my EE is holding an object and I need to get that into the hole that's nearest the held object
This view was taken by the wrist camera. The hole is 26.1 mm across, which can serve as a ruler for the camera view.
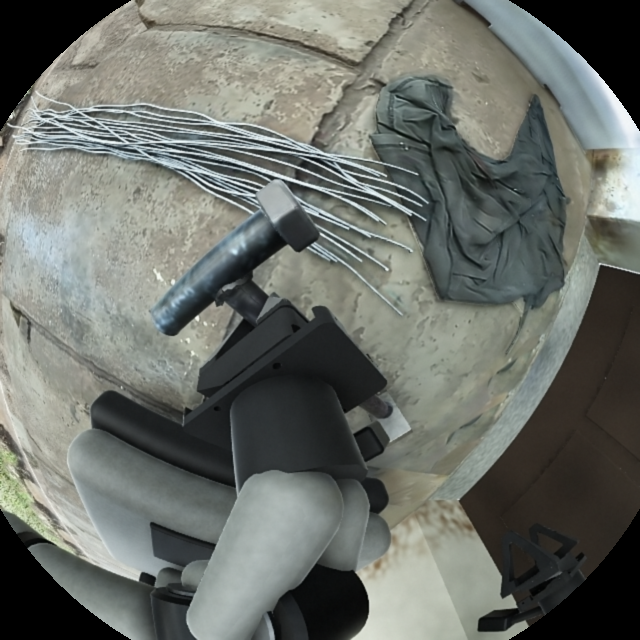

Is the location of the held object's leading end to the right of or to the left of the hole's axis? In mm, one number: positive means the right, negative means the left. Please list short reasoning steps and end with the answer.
Leading end at [380, 410], hole at [383, 409]
Gap along the axis ≈ 10.5 mm
Pushed straight in, it lands at [381, 412]
Its miss has a component of 2.5 px to the left
Scale that way ≈ 0.68 px/mm
Offset = 2.5 / 0.68 = 3.7 mm
So: -3.7
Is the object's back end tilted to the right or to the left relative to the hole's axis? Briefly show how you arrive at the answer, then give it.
Leading end at [380, 410]
50 mm back along its center line: [365, 398]
If it were straight, that would be at [372, 399]
The difference has a component of 6.3 px to the left
At about 0.78 px/mm, that's 6.3 / 0.78 = 8.1 mm
Its back end leans asin(8.1 / 50) = 9° that way, so its leading end points to the right
So: left
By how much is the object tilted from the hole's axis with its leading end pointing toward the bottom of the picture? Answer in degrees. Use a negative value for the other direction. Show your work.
Leading end at [380, 410]
50 mm back along its center line: [365, 398]
If it were straight, that would be at [372, 399]
The difference has a component of 1.8 px toward the top of the picture
At about 0.73 px/mm, that's 1.8 / 0.73 = 2.5 mm
Its back end leans asin(2.5 / 50) = 3° that way, so its leading end points toward the bottom of the picture
So: 3
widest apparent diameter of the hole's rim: 18 px
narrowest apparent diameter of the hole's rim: 16 px
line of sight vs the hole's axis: 20 deg
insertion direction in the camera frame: [0.40, 0.58, 0.71]
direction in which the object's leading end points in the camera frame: [0.55, 0.57, 0.61]
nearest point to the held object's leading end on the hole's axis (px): [382, 407]
